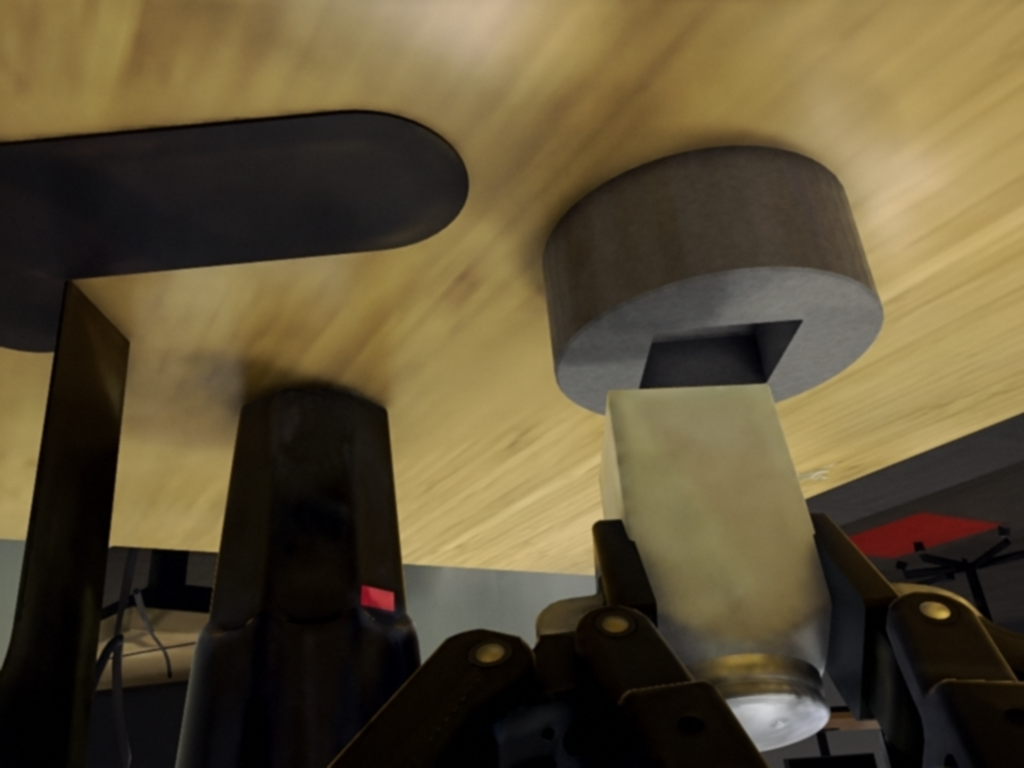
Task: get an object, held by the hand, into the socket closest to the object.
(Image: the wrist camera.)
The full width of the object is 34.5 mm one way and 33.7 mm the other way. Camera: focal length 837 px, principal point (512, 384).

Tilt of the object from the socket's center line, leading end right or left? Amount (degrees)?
Left, 2 degrees
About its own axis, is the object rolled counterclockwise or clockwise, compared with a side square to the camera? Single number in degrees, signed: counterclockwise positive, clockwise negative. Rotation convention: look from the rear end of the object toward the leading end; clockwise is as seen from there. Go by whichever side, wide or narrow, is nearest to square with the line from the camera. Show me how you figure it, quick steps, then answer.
Across its leading end, its midline runs from (602, 437) to (753, 430)
Square to the camera, that would run from (603, 448) to (755, 419)
So it's rolled about 14° clockwise
Final answer: -14
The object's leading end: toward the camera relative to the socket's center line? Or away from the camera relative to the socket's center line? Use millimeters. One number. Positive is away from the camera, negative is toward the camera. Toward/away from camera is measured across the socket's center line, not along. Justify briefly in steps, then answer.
Leading end at (678, 433), socket at (714, 359)
Gap along the axis ≈ 25.0 mm
Pushed straight in, it lands at (660, 337)
Its miss has a component of 31.6 px toward the camera
Scale that way ≈ 1.79 px/mm
Offset = 31.6 / 1.79 = 17.7 mm
Final answer: -17.7
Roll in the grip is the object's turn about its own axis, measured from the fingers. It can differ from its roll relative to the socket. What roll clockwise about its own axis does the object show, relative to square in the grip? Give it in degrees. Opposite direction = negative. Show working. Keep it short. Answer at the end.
Across its leading end, its midline runs from (602, 437) to (753, 430)
Square in the fingers, that would run from (602, 438) to (754, 428)
So it's rolled about 2° clockwise
Final answer: 2
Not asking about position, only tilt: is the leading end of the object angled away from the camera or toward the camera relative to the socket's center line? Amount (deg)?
Away, 15 degrees
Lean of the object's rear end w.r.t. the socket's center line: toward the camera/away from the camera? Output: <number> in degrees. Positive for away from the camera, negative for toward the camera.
-15
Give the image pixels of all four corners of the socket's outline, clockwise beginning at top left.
(654, 331), (804, 319), (766, 383), (637, 393)
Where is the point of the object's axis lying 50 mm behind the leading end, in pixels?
(722, 645)
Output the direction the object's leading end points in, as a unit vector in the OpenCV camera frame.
[-0.04, -0.76, 0.65]
